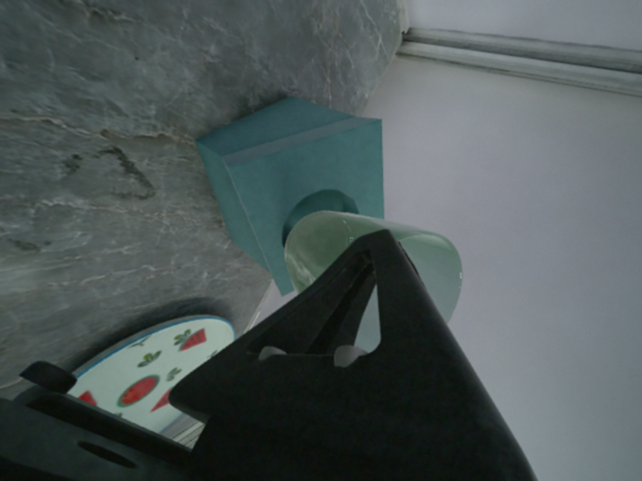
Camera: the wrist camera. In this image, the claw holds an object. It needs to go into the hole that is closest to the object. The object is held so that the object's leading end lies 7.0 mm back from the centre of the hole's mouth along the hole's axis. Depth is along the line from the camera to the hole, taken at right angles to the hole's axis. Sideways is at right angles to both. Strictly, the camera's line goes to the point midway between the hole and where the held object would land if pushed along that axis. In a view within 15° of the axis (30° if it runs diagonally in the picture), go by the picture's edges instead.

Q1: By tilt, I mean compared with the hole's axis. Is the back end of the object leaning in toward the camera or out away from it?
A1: toward
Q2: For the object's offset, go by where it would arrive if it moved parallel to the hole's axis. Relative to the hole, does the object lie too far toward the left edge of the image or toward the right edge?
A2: It lies too far toward the left edge.
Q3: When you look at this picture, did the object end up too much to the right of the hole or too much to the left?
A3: left
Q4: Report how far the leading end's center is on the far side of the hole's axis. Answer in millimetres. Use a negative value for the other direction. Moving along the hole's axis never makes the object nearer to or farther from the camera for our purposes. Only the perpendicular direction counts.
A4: 4
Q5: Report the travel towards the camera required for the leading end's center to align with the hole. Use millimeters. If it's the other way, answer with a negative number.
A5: 4
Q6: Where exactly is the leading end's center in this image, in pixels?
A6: x=319, y=246
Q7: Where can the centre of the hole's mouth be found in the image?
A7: x=323, y=231
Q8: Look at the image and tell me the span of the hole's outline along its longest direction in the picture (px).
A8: 86
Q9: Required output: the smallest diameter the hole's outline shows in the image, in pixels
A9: 67
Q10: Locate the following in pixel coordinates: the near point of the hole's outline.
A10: x=297, y=202
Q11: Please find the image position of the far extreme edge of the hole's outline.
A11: x=343, y=253
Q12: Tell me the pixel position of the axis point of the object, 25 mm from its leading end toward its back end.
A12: x=334, y=259
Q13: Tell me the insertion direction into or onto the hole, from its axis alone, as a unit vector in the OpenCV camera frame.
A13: [-0.43, -0.46, 0.77]
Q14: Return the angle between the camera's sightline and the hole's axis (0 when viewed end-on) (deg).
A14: 38
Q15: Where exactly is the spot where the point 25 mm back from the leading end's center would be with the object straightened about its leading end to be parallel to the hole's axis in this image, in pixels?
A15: x=334, y=263
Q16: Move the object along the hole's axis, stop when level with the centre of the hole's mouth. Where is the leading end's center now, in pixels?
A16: x=316, y=242
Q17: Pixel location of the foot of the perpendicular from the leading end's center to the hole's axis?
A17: x=327, y=235
